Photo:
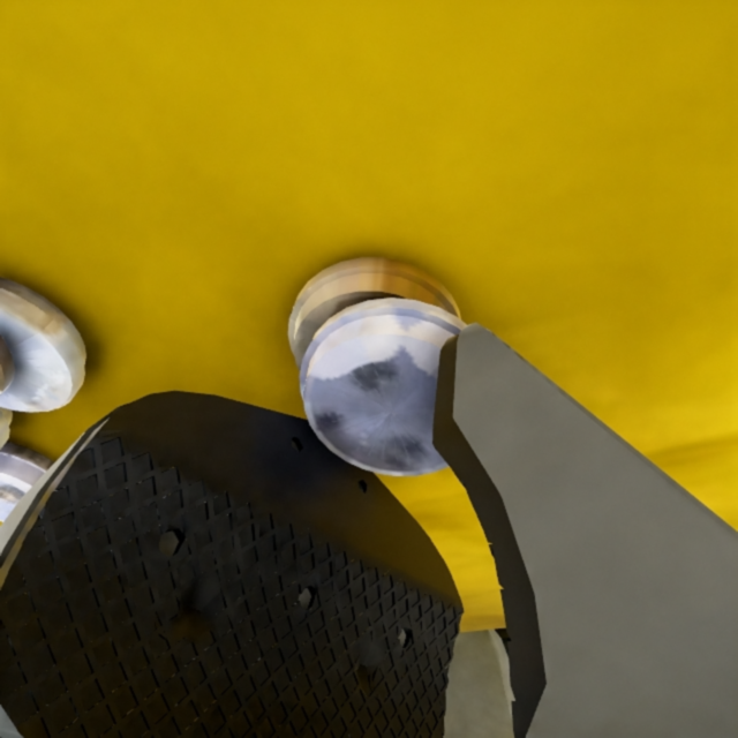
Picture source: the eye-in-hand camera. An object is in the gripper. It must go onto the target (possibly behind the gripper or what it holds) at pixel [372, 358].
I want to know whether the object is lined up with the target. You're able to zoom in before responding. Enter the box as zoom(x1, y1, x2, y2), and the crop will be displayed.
zoom(240, 200, 600, 560)
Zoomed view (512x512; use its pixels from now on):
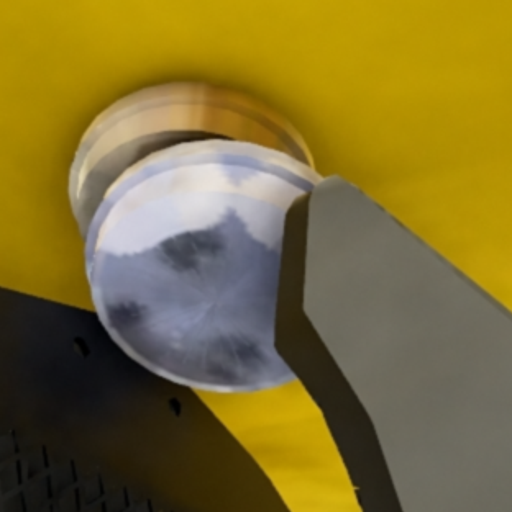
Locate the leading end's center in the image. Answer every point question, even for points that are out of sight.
(225, 258)
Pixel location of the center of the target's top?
(189, 226)
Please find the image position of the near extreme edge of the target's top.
(195, 129)
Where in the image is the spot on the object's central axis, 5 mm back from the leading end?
(218, 291)
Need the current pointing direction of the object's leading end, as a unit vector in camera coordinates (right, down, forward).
[0.16, -0.57, 0.80]
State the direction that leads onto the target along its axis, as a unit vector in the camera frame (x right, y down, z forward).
[0.08, -0.68, 0.73]
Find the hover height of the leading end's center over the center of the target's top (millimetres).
5
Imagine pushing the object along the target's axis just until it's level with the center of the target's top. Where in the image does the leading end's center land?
(227, 226)
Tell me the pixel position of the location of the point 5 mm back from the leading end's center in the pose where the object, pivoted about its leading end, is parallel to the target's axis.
(223, 296)
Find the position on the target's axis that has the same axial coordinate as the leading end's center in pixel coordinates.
(185, 258)
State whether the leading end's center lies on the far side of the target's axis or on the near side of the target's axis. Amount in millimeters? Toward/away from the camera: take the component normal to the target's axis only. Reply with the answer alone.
0 mm
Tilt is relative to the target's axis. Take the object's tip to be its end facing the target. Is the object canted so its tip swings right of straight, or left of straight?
Right
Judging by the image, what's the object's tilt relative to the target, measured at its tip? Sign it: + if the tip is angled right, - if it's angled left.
4.8°
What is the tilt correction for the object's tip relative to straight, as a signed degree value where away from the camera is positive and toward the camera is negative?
-7.1°
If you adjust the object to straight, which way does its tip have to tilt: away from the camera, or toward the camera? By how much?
Toward the camera, 7.1 degrees
